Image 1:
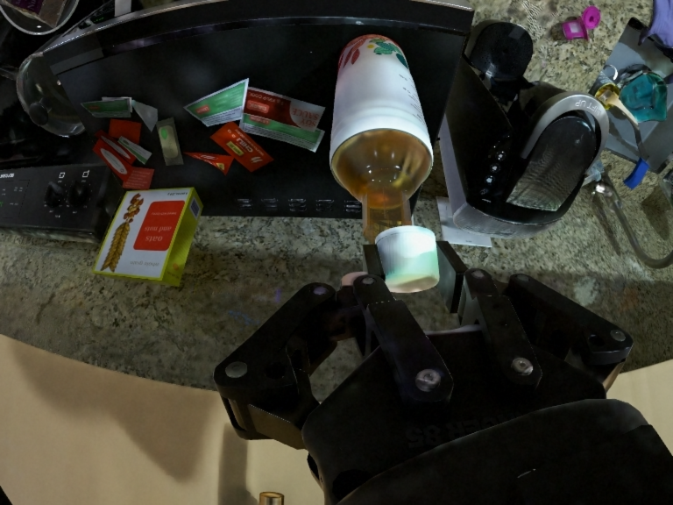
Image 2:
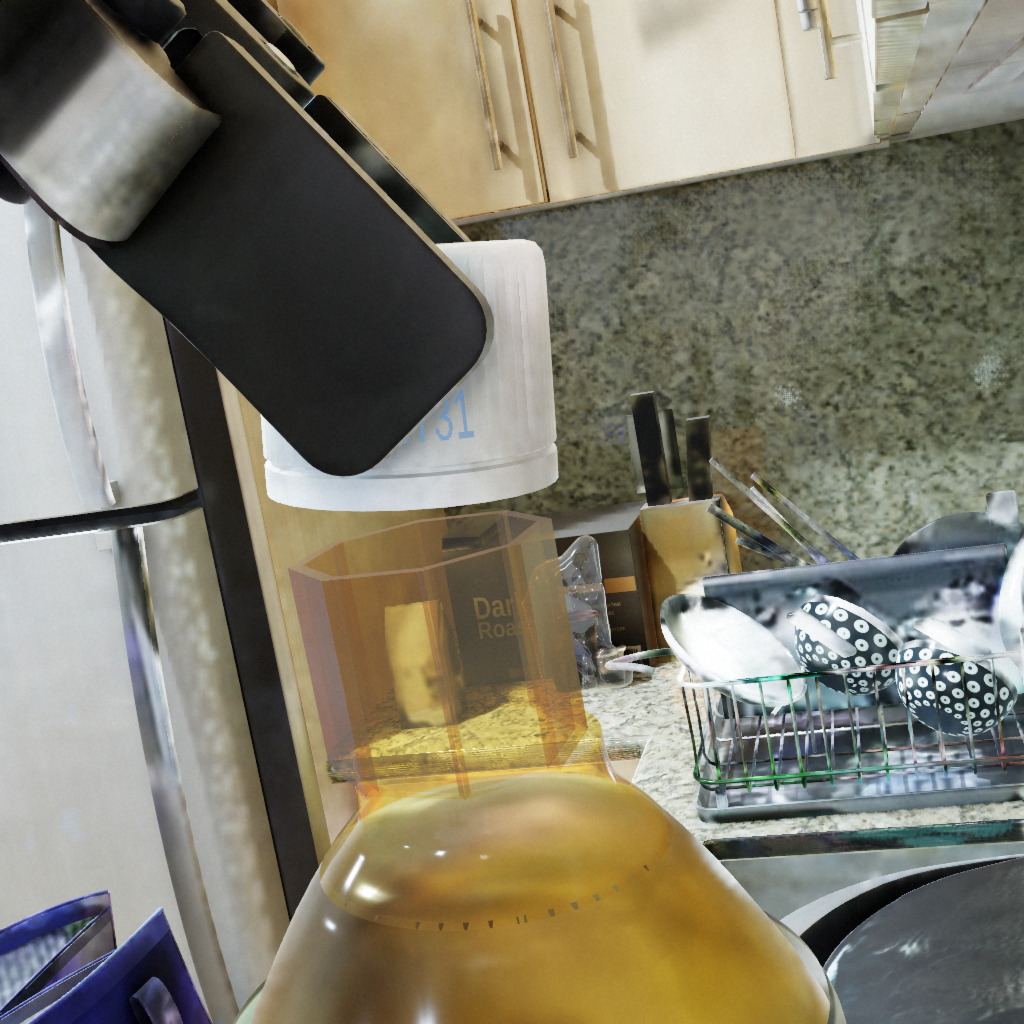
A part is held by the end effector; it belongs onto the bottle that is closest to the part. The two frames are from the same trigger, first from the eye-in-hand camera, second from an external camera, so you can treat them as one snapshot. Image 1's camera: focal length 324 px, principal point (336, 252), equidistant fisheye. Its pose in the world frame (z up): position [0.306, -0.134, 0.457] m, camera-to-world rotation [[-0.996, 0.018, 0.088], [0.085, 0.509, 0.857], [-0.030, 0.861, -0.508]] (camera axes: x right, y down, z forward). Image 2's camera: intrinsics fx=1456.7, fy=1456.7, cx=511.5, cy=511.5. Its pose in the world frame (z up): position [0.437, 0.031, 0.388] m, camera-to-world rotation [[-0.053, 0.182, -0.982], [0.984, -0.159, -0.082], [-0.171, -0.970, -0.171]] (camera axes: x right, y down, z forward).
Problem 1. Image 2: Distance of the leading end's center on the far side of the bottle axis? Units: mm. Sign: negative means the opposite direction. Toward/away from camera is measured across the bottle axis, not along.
8.9
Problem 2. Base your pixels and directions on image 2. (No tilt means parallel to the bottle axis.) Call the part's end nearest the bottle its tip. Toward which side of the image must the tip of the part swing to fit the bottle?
Right
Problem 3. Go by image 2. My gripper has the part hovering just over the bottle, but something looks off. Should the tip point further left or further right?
Further right.
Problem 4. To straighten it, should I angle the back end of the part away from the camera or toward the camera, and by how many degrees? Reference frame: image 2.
Away from the camera, 2 degrees
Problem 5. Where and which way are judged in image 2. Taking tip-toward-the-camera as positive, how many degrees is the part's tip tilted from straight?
-2 degrees
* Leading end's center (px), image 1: (405, 239)
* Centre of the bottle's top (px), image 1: (387, 233)
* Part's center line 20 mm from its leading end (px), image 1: (407, 275)
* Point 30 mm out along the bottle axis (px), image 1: (390, 284)
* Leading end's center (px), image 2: (413, 483)
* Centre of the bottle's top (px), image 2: (419, 542)
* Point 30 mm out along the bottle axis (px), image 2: (363, 243)
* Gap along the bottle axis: 4.7 mm
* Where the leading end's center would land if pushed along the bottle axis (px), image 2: (421, 526)
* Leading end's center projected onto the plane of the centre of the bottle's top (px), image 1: (404, 232)
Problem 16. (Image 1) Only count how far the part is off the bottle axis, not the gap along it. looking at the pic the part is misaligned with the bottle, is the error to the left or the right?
to the right
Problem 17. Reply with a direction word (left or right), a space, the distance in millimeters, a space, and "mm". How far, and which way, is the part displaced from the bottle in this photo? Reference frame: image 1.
right 9.0 mm
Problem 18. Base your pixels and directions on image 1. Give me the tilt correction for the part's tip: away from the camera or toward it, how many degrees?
Away from the camera, 6°
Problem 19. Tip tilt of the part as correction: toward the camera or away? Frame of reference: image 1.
As correction, the tip should be tilted 6° away from the camera.
